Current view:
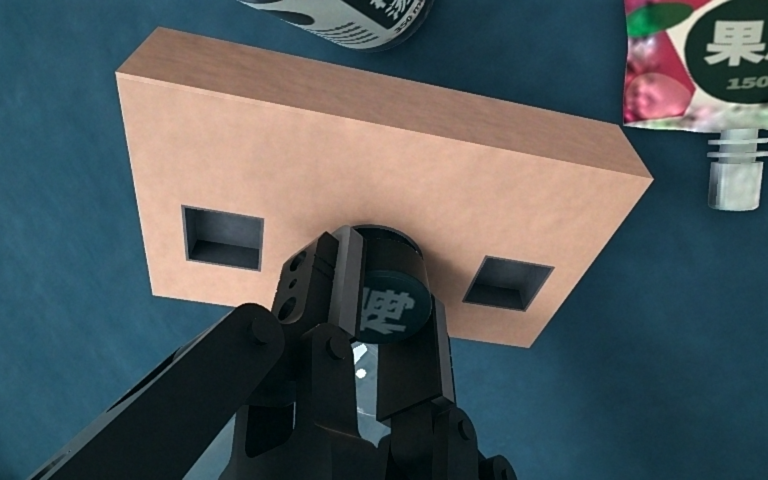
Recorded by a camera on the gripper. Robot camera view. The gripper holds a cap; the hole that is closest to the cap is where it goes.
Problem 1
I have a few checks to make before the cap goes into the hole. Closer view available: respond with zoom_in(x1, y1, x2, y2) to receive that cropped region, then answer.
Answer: zoom_in(310, 180, 520, 390)
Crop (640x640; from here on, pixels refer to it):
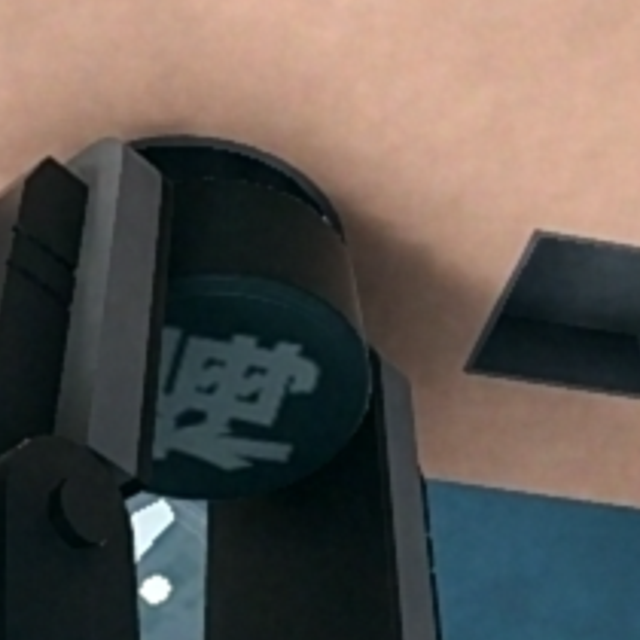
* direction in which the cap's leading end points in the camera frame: [-0.05, -0.61, 0.79]
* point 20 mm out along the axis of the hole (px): (179, 409)

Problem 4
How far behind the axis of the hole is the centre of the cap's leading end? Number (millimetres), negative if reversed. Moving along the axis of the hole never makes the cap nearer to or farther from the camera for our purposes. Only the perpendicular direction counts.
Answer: 0

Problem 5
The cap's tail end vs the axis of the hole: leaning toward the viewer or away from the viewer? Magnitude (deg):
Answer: toward, 6 degrees

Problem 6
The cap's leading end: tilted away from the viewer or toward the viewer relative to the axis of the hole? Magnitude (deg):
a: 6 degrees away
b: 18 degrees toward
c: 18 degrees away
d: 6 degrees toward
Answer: a
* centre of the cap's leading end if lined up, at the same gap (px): (183, 293)
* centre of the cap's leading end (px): (206, 293)
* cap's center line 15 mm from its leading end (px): (212, 402)
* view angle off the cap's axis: 42 degrees
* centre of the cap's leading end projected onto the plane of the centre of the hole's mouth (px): (207, 254)

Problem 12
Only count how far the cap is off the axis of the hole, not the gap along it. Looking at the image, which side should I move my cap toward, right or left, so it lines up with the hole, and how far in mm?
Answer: Left, 2 mm

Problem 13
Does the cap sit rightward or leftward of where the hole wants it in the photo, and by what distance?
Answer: Rightward, 2 mm
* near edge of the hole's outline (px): (188, 145)
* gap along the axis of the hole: 5 mm
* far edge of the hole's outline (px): (182, 350)
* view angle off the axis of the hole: 46 degrees
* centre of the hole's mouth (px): (185, 255)
